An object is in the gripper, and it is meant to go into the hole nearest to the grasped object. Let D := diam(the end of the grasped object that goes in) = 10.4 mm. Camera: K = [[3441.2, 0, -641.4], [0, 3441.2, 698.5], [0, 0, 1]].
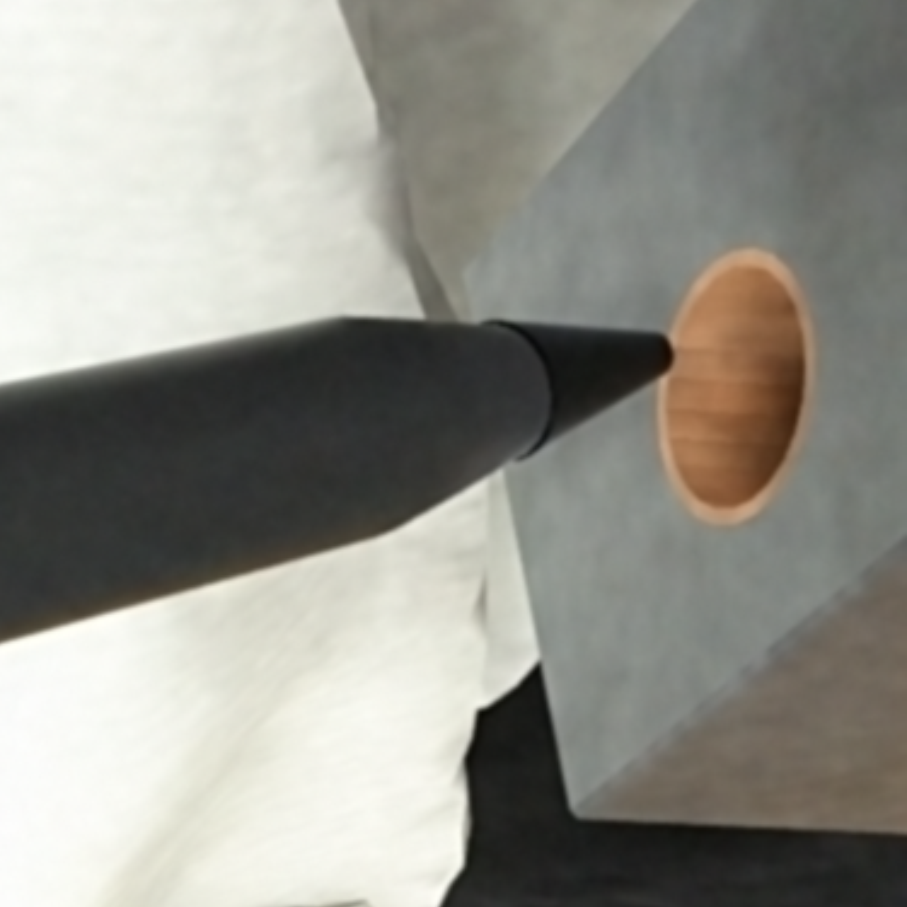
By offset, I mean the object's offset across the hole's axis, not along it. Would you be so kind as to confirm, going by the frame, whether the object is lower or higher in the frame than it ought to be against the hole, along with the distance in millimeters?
Higher, 1.3 mm
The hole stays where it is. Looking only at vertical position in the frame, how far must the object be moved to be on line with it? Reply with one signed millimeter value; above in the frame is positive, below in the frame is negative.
-1.3 mm
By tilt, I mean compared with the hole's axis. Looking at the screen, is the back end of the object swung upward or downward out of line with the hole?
downward
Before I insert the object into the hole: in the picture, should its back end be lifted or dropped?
Lifted
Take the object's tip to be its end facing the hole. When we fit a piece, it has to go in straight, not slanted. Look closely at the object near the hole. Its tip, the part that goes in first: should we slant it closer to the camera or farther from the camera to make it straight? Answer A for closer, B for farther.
A
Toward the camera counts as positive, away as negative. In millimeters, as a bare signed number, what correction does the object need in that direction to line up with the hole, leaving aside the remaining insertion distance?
-6.7
